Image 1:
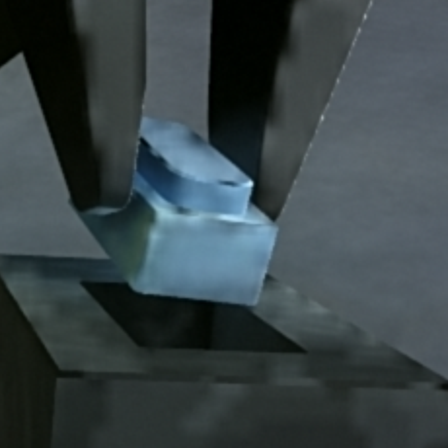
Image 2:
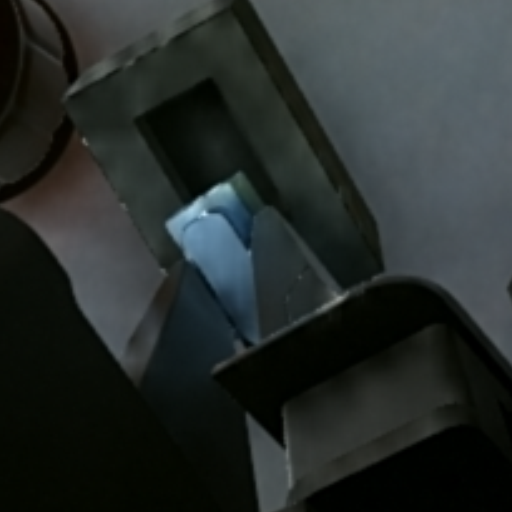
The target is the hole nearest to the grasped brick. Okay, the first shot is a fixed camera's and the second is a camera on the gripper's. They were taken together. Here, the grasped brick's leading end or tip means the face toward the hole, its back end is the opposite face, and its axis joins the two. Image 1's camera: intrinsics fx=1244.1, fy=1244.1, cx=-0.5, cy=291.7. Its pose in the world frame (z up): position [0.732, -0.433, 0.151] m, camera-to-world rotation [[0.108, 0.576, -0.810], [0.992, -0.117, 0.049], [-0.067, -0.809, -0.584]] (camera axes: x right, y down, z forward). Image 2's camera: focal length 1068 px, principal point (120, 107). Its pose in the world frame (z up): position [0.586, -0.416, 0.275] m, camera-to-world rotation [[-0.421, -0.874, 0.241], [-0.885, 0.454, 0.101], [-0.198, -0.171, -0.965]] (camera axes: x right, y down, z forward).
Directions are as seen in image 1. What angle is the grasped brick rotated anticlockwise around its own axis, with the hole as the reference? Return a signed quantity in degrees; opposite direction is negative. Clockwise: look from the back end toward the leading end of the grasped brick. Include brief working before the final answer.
Across its leading end, its midline runs from (97, 242) to (211, 257)
Matched to the hole, that would run from (96, 240) to (213, 259)
So it's rolled about 6° anticlockwise
Answer: +6

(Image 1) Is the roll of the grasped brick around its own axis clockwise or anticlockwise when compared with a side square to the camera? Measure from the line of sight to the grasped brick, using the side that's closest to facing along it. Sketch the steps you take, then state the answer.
Across its leading end, its midline runs from (97, 242) to (211, 257)
Square to the camera, that would run from (95, 234) to (215, 265)
So it's rolled about 23° anticlockwise
Answer: Anticlockwise

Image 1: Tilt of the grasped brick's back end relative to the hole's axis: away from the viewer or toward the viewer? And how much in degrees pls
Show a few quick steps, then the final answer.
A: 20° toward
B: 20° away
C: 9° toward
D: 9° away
If it were straight, the grasped brick would be seen about 81° from end-on
It's seen about 72° from end-on
Its back end leans 81 - 72 = 9° toward the viewer, so its leading end points away from the viewer
Answer: C

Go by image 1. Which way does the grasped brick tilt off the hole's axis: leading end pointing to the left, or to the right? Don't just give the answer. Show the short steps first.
Leading end at (155, 250)
10 mm back along its center line: (174, 177)
If it were straight, that would be at (162, 173)
The difference has a component of 12.5 px to the right
At about 7.88 px/mm, that's 12.5 / 7.88 = 1.6 mm
Its back end leans asin(1.6 / 10) = 9° that way, so its leading end points to the left
Answer: Left

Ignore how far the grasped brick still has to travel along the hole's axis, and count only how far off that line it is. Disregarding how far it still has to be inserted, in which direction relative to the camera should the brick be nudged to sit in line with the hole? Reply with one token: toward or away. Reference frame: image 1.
toward

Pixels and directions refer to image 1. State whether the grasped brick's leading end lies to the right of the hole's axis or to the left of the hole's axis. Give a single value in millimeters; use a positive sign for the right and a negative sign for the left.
-4.0

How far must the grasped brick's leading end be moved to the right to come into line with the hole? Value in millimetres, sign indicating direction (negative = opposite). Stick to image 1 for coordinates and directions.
+4.0
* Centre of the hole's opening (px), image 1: (182, 313)
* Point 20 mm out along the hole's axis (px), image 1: (199, 141)
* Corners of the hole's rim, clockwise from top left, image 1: (77, 280), (215, 286), (311, 353), (139, 347)
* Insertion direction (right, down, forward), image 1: [-0.07, 0.98, 0.20]
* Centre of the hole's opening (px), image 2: (213, 169)
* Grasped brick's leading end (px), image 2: (253, 257)
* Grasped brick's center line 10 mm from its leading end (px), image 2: (241, 272)
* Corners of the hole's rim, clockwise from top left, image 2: (131, 119), (211, 76), (295, 220), (216, 259)
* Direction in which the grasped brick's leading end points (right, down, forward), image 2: [0.35, -0.15, 0.92]
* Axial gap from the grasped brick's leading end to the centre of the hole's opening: 4.2 mm
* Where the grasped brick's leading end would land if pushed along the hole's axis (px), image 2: (254, 249)
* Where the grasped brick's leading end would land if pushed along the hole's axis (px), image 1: (152, 281)

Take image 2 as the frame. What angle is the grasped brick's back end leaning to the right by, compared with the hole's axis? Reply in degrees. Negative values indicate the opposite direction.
-12
